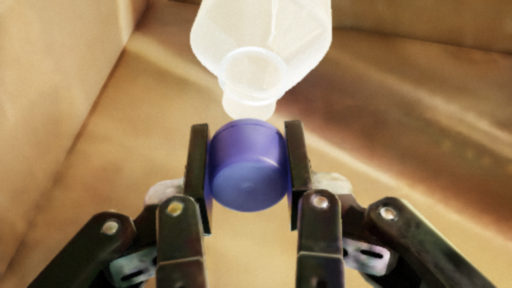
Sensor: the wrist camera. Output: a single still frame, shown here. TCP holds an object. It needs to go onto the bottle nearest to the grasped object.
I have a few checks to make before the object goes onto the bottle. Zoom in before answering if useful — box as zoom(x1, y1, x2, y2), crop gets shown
zoom(130, 30, 310, 210)
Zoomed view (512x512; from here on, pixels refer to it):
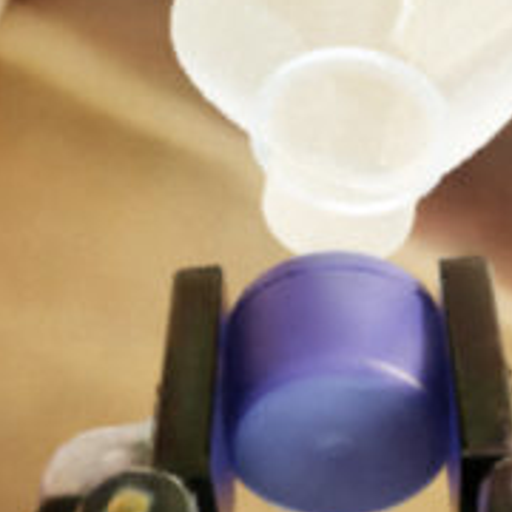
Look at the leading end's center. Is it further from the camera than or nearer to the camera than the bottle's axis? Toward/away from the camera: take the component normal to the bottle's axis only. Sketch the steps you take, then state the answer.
Leading end at (335, 332), bottle at (338, 212)
Gap along the axis ≈ 26.6 mm
Pushed straight on, it lands at (355, 203)
Its miss has a component of 11.2 px nearer to the camera
Scale that way ≈ 4.97 px/mm
Offset = 11.2 / 4.97 = 2.3 mm
=> Nearer
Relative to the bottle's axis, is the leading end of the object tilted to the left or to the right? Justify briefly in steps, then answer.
Leading end at (335, 332)
20 mm back along its center line: (337, 439)
If it were straight, that would be at (317, 450)
The difference has a component of 18.1 px to the right
At about 8.09 px/mm, that's 18.1 / 8.09 = 2.2 mm
Its tail end leans asin(2.2 / 20) = 6° that way, so its leading end points to the left
=> Left
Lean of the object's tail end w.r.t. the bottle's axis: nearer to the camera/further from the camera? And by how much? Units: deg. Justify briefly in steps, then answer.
If it were straight, the object would be seen about 48° from end-on
It's seen about 41° from end-on
Its tail end leans 48 - 41 = 7° nearer to the camera, so its leading end points further from the camera
=> 7° nearer
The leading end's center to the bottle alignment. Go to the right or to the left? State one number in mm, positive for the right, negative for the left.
-2.4
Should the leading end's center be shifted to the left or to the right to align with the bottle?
Left
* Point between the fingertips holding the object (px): (335, 311)
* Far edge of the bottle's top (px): (329, 266)
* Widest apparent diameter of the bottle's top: 151 px
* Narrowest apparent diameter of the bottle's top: 112 px
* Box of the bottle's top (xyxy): [264, 152, 412, 266]
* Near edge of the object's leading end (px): (348, 246)
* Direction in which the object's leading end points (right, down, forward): [-0.03, -0.65, 0.76]
